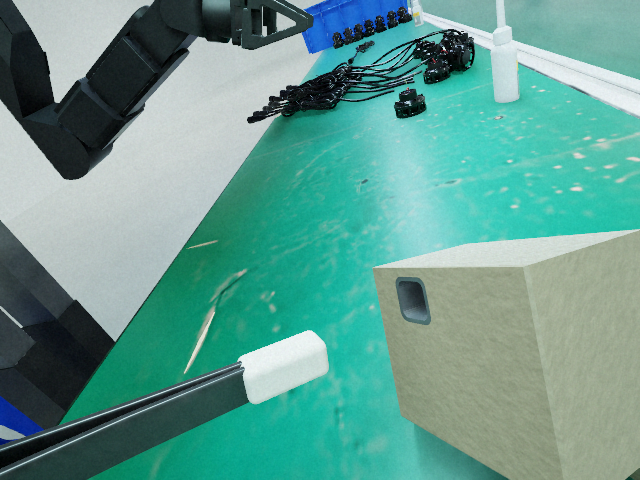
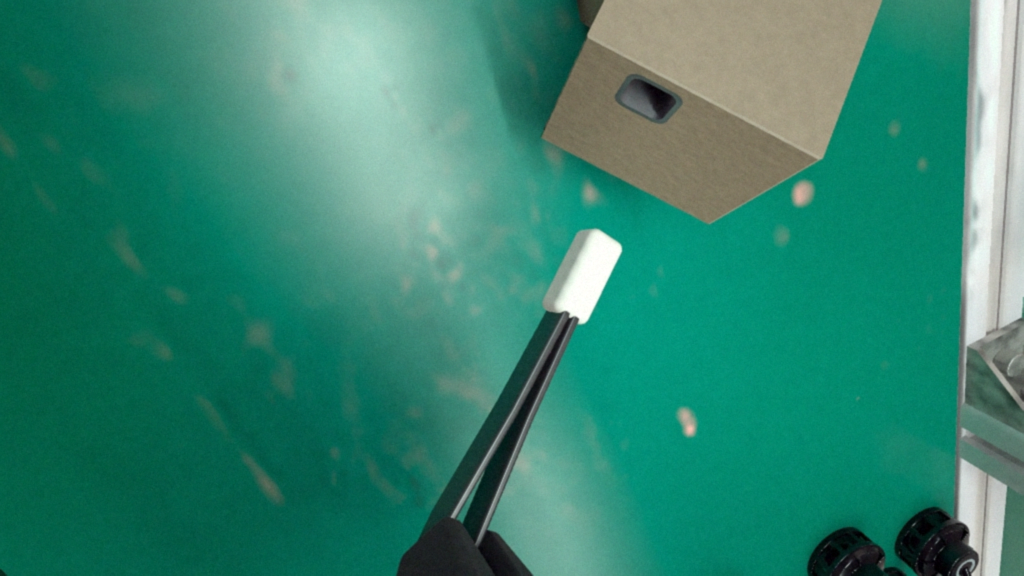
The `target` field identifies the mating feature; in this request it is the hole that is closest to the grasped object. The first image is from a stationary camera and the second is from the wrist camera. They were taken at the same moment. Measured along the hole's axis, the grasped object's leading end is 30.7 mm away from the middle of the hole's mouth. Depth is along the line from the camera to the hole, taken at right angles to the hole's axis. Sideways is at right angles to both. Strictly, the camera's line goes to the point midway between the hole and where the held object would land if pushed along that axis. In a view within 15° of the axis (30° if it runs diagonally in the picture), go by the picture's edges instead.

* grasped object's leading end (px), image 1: (321, 349)
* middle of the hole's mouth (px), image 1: (412, 300)
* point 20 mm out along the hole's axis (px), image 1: (350, 319)
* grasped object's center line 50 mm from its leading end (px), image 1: (74, 451)
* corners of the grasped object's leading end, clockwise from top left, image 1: (311, 326), (327, 341), (332, 374), (316, 356)
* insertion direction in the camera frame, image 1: [0.89, -0.18, 0.42]
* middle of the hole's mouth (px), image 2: (647, 100)
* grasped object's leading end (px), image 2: (601, 236)
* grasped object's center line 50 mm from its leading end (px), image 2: (491, 456)
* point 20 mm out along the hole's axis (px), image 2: (611, 178)
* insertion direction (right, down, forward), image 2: [0.42, -0.88, 0.21]
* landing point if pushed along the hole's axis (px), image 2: (656, 116)
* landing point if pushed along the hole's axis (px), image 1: (424, 314)
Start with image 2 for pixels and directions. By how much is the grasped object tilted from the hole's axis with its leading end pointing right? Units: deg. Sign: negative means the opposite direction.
2
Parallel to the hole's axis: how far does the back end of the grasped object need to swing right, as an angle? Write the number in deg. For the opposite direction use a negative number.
2
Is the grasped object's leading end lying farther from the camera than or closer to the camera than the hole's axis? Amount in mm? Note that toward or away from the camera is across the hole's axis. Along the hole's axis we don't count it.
farther, 4.2 mm
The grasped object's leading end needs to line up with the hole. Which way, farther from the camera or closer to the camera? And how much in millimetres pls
closer, 4.2 mm
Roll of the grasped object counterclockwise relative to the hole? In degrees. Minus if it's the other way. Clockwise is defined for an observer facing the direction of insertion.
-17
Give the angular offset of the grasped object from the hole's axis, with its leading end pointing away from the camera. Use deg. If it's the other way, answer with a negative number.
-4
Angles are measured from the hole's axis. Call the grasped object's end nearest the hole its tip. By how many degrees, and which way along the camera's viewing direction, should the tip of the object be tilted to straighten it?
4° away from the camera
